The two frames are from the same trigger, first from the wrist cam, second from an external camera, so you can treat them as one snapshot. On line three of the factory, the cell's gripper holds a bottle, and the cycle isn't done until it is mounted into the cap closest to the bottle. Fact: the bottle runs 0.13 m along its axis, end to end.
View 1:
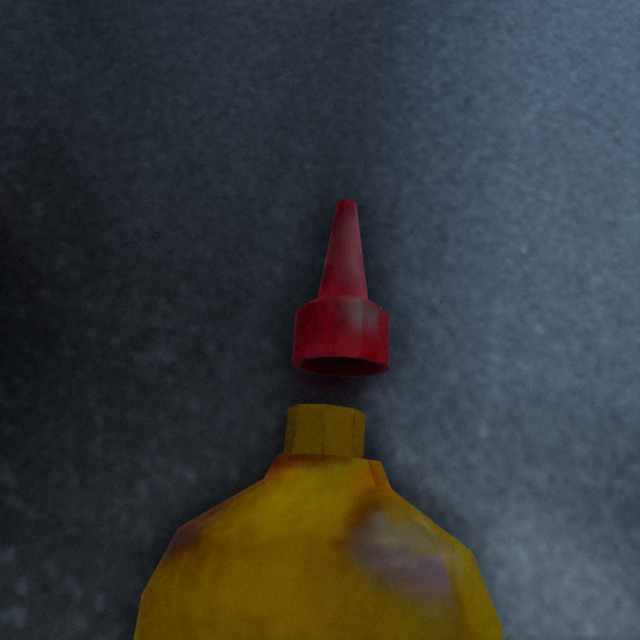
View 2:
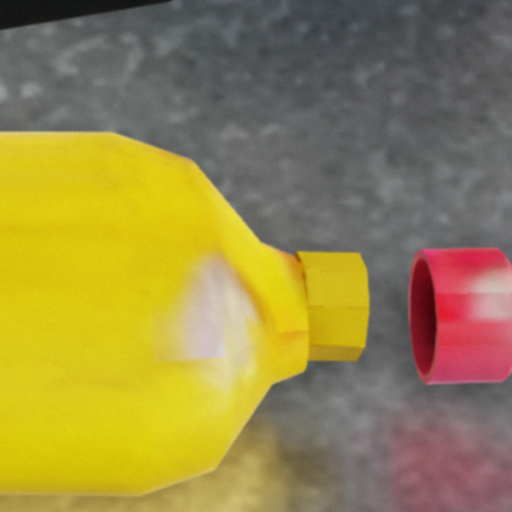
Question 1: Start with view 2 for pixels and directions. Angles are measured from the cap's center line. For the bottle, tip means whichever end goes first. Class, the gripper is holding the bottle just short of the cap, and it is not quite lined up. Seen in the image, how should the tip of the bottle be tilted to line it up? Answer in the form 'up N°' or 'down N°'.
up 2.4°
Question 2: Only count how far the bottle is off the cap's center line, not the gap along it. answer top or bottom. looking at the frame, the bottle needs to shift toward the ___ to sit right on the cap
bottom
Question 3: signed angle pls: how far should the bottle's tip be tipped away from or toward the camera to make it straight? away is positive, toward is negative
-1.8°
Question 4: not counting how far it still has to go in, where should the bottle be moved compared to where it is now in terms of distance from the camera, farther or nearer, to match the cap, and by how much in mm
nearer, 1.5 mm
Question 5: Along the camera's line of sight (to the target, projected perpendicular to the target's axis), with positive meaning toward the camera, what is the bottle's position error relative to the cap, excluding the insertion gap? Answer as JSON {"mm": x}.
{"mm": -1.5}
